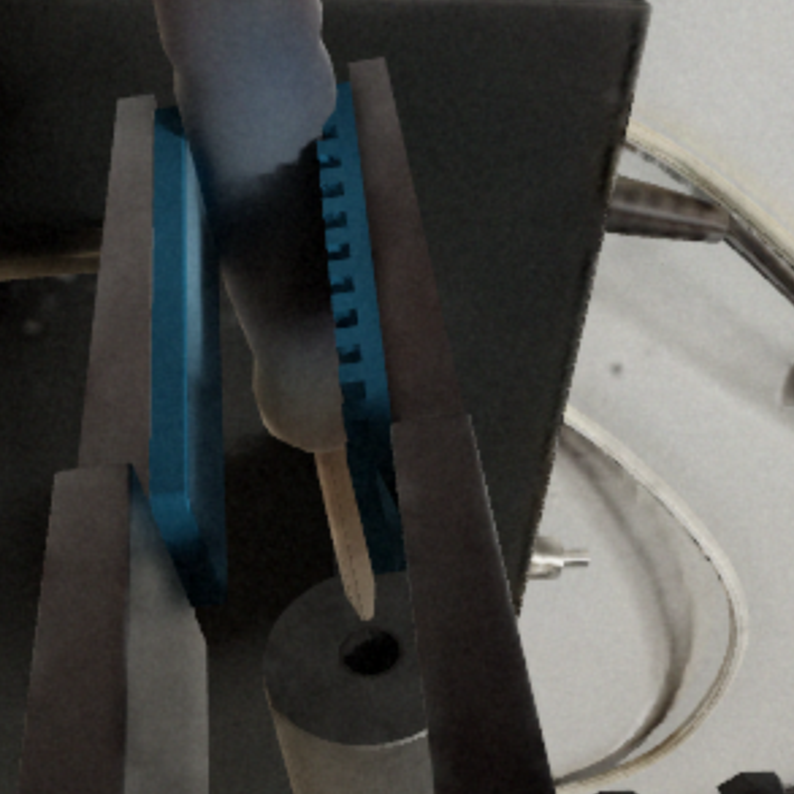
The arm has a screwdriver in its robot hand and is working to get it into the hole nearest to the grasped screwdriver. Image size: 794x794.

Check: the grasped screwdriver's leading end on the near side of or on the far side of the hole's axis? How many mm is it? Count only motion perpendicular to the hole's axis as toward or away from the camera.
2.3 mm to the far side
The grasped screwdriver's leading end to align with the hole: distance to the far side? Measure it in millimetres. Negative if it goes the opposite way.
-2.3
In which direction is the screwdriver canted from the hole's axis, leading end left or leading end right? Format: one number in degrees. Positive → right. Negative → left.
1
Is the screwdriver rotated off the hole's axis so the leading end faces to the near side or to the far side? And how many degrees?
1° to the far side
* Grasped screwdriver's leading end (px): (366, 616)
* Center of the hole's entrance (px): (371, 652)
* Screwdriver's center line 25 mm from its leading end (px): (338, 491)
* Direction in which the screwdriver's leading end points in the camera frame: [0.13, 0.71, 0.69]
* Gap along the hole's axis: 4.7 mm
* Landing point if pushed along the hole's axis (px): (370, 638)
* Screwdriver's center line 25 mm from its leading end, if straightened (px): (341, 487)
